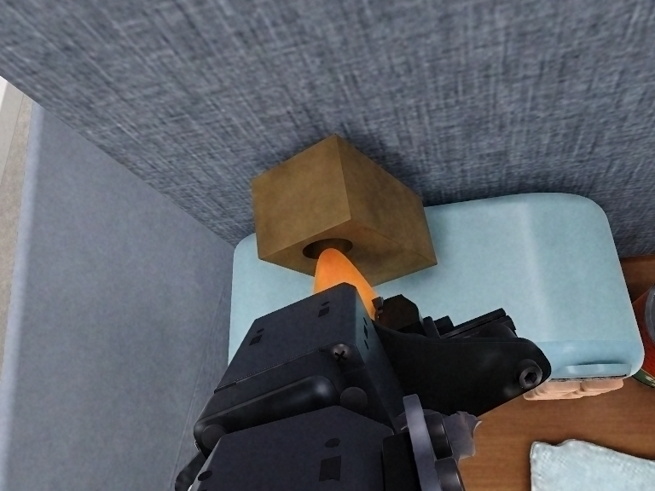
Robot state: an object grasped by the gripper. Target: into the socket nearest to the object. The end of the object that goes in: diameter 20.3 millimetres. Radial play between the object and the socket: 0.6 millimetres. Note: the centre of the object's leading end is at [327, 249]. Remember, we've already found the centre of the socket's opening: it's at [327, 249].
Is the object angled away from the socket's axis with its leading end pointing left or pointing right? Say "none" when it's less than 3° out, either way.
Left
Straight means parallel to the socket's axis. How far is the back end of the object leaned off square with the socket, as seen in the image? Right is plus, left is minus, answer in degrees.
7°
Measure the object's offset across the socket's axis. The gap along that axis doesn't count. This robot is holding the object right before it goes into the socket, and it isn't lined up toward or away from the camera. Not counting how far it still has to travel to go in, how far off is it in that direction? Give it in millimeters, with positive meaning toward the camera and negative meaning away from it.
+8.4 mm
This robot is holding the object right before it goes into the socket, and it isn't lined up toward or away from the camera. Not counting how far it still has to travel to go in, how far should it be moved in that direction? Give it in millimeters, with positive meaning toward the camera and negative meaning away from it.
-8.4 mm
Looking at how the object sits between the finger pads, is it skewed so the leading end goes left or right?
Right
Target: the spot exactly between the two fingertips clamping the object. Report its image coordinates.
[354, 339]
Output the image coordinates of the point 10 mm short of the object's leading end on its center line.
[334, 271]
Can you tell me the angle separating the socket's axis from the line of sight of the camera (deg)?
67°
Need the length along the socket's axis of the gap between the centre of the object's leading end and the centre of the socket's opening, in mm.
3.6 mm
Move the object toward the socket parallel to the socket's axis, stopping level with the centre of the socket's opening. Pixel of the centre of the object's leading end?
[326, 241]
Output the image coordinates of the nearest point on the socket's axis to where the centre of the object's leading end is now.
[328, 256]
